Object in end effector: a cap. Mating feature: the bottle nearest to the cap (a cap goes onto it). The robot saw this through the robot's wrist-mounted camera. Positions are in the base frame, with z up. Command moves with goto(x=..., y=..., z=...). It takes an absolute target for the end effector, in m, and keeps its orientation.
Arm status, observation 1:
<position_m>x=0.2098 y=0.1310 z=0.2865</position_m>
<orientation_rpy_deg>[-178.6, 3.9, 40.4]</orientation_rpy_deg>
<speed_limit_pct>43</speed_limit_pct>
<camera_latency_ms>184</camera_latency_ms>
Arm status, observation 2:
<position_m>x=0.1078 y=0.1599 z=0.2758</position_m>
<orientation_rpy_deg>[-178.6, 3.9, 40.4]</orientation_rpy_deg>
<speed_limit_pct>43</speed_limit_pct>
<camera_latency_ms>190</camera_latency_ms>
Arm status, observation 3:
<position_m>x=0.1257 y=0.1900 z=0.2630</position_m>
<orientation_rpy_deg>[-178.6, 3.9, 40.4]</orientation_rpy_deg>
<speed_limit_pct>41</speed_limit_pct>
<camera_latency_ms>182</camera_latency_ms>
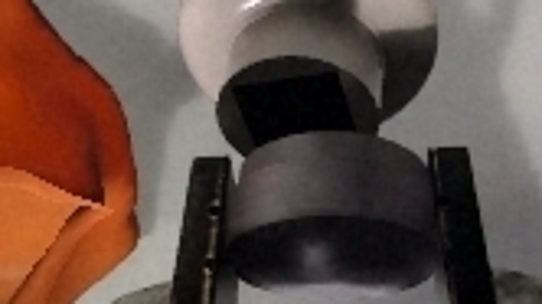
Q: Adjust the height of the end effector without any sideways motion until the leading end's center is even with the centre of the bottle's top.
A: goto(x=0.1257, y=0.1900, z=0.2551)

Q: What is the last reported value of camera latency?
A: 182 ms
